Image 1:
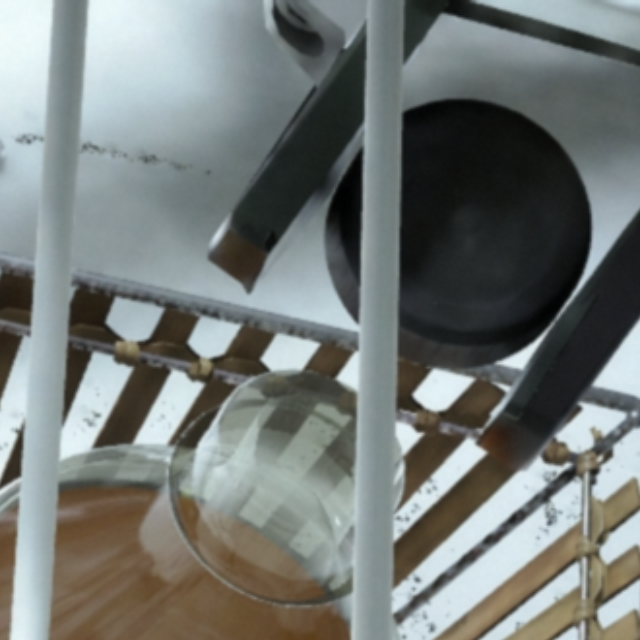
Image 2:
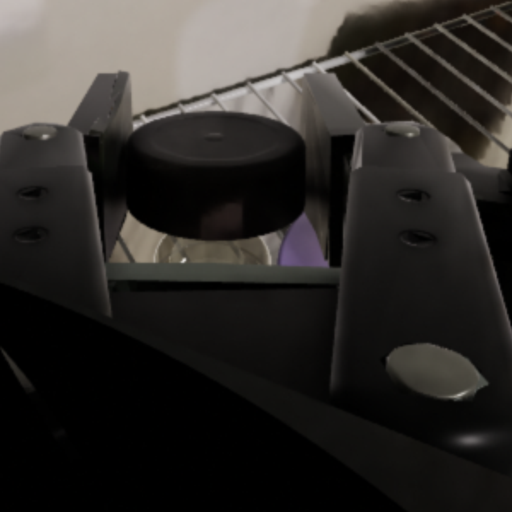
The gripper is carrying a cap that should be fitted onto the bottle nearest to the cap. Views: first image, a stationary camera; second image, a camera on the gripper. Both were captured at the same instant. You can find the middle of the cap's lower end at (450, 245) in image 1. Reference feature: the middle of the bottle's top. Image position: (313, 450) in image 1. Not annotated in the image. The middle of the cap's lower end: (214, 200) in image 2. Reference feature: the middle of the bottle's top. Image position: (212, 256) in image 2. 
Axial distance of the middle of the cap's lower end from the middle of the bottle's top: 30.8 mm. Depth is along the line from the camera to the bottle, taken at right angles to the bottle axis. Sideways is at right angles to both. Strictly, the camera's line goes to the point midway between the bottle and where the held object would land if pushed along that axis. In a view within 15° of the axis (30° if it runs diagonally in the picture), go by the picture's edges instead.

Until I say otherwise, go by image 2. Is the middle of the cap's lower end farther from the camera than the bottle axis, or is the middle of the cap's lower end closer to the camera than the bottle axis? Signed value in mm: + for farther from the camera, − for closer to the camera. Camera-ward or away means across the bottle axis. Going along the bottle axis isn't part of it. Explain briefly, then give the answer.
Image 2: lower end at (214, 200), bottle at (212, 256)
Image 1: lower end at (450, 245), bottle at (313, 450)
Let g be the gap along the axis, d the offset away from image 2's camera, and s the offset to the right in image 2
s ≈ 0.2 mm
In image 2 it looks 9.5 mm out along the axis: 0.64 g + 0.77 d = 9.5
In image 1 it looks 29.2 mm out along the axis: 0.6 g - 0.8 d + 0.04 s = 29.2
Solving: g = 30.9 mm, d = -13.3 mm
Answer: -13.3
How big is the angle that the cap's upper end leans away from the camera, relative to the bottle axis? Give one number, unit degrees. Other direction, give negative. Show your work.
If it were straight, the cap would be seen about 44° from end-on
It's seen about 65° from end-on
Its upper end leans 65 - 44 = 21° farther from the camera, so its lower end points closer to the camera
Answer: +21
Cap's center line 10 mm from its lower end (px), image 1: (465, 222)
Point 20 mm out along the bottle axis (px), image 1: (368, 365)
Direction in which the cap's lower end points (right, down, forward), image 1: [-0.11, 0.20, 0.97]
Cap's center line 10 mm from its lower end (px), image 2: (214, 145)
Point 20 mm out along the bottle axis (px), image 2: (214, 189)
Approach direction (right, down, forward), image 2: [0.03, 0.76, 0.64]
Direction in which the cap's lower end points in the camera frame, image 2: [0.02, 0.95, 0.32]
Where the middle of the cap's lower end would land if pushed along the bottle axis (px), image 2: (212, 310)
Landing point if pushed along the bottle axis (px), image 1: (363, 380)
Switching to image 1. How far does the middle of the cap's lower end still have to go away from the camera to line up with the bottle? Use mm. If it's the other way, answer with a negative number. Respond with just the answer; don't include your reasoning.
-13.3
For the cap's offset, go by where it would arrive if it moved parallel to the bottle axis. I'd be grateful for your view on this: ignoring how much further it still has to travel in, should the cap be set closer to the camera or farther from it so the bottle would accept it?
closer
